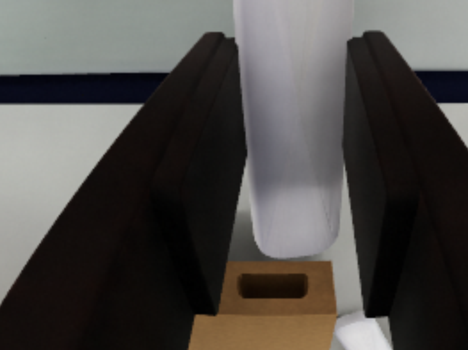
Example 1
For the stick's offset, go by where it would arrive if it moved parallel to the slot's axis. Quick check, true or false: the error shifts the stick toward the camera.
True
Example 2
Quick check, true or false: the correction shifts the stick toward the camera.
False
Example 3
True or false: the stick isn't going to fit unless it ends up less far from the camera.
False
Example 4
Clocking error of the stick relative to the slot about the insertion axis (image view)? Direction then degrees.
CCW 7 deg
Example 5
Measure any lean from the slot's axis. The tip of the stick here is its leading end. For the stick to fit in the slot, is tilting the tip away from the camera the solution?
Yes
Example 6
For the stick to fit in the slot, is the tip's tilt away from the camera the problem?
No
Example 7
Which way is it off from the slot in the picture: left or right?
Right
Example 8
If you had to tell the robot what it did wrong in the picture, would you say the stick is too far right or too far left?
I'd say it's too far right.
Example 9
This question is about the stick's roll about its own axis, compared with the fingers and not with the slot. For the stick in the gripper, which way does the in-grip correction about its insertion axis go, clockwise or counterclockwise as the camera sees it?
clockwise
